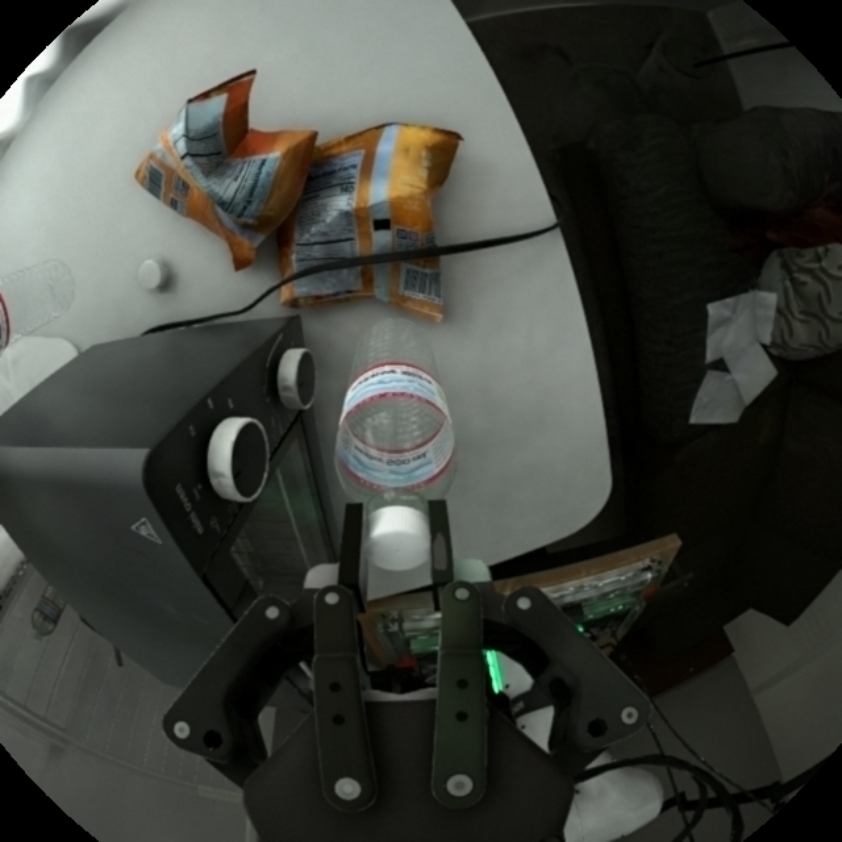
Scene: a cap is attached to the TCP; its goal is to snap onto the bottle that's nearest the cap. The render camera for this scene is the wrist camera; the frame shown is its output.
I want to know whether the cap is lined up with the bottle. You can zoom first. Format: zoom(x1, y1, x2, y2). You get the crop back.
zoom(330, 450, 470, 590)
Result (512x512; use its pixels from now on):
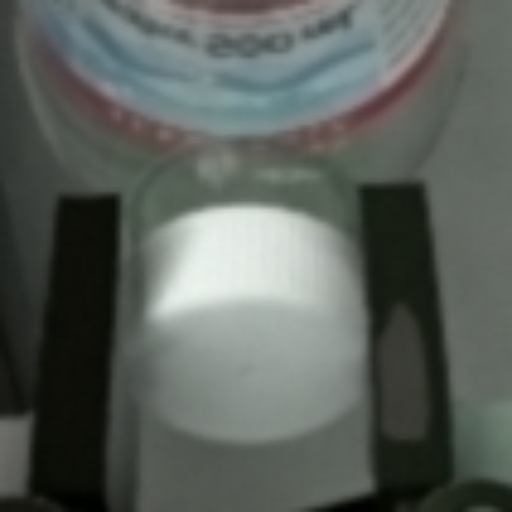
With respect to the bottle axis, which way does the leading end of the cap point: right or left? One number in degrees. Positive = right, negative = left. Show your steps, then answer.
Leading end at [247, 293]
10 mm back along its center line: [247, 366]
If it were straight, that would be at [248, 366]
The difference has a component of 1.3 px left
At about 9.78 px/mm, that's 1.3 / 9.78 = 0.1 mm
Its back end leans asin(0.1 / 10) = 1° that way, so its leading end points right
=> +1
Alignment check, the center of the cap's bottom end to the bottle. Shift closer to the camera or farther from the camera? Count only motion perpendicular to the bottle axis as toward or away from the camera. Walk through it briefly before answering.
Leading end at [247, 293], bottle at [245, 228]
Gap along the axis ≈ 12.9 mm
Pushed straight on, it lands at [245, 208]
Its miss has a component of 20.1 px closer to the camera
Scale that way ≈ 5.94 px/mm
Offset = 20.1 / 5.94 = 3.4 mm
=> Farther
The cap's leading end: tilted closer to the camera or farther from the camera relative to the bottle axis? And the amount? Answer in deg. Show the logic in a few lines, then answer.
If it were straight, the cap would be seen about 49° from end-on
It's seen about 50° from end-on
Its back end leans 50 - 49 = 1° farther from the camera, so its leading end points closer to the camera
=> Closer, 1°
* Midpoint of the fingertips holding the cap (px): [246, 255]
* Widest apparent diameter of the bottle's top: 240 px
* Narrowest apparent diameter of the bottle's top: 163 px
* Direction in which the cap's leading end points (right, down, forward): [-0.05, -0.54, 0.84]
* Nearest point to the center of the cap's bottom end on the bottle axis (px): [246, 313]
